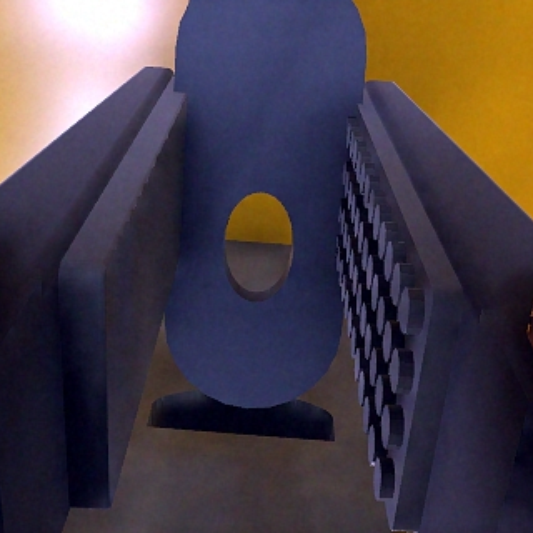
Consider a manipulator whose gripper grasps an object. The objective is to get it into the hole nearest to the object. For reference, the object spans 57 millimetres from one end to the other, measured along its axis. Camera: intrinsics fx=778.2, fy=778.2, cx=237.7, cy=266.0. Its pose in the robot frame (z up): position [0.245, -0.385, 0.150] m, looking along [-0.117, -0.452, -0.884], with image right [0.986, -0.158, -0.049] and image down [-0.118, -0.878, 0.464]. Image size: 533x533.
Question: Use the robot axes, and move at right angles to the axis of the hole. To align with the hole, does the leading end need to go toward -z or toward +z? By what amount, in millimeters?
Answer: -z, 9.4 mm
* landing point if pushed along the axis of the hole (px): (244, 452)
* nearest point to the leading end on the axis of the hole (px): (245, 361)
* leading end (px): (247, 400)

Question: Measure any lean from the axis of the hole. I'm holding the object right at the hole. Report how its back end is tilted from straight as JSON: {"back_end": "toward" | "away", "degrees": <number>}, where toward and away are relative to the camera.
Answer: {"back_end": "away", "degrees": 18}

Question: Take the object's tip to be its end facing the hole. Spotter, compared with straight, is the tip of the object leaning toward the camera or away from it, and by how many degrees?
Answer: Toward the camera, 18°
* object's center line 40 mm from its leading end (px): (268, 100)

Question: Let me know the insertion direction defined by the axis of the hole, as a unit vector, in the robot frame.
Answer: [-0.21, -0.98, 0.00]

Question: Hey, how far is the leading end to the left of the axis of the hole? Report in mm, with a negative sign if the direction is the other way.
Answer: -0.7

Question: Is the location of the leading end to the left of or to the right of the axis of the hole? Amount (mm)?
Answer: right, 0.7 mm
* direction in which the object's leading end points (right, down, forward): [-0.06, 0.98, 0.18]
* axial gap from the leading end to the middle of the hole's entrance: 9.1 mm
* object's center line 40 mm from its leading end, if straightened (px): (269, 114)

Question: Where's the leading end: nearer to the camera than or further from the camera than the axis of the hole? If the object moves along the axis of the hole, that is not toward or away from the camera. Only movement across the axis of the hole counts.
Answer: nearer

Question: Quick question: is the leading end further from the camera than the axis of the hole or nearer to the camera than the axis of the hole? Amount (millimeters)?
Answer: nearer, 9.4 mm

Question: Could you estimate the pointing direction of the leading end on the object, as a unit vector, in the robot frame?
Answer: [-0.20, -0.93, 0.30]
